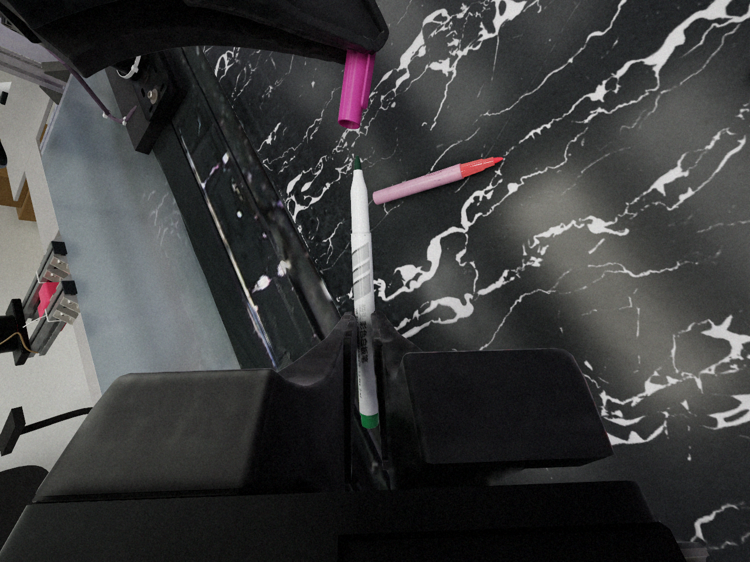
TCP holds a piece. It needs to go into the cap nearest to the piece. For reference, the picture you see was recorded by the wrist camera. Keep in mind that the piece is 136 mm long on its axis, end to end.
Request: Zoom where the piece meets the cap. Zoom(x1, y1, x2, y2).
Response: zoom(290, 100, 420, 230)
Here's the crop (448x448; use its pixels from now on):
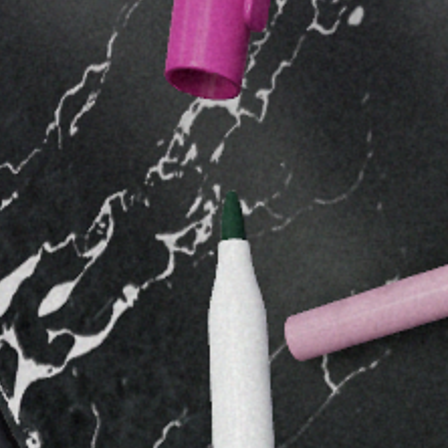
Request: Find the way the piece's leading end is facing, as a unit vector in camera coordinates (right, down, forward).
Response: [-0.04, -0.99, -0.13]
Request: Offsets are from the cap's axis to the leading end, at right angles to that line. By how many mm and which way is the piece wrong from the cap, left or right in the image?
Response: 6 mm right
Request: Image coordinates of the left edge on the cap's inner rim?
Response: [169, 76]
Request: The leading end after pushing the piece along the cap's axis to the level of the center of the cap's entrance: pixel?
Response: [248, 76]
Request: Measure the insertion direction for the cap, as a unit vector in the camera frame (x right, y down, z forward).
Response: [0.16, -0.98, -0.12]
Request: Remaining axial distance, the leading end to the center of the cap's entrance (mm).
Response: 15 mm
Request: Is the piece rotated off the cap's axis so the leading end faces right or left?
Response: left
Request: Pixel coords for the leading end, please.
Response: [231, 190]
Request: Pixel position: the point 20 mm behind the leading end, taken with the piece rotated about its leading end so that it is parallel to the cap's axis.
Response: [209, 339]
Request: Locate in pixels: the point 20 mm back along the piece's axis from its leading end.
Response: [238, 341]
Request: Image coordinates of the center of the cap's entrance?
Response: [202, 84]
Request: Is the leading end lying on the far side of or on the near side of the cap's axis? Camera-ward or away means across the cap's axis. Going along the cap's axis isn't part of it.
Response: near side
